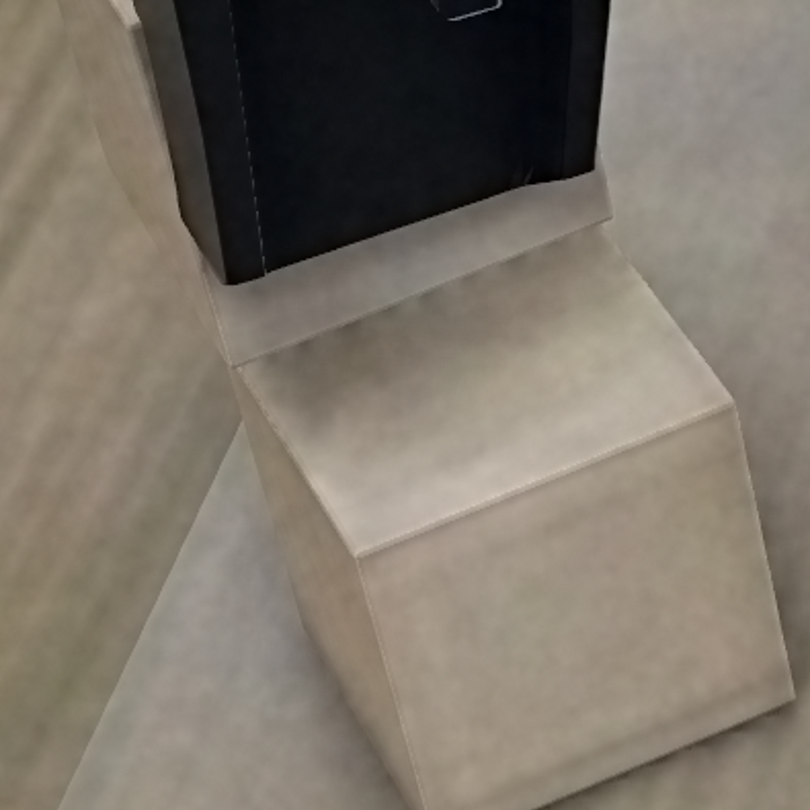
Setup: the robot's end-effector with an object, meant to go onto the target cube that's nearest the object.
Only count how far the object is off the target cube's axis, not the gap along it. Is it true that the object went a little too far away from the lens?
Yes
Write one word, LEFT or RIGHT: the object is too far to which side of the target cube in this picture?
LEFT
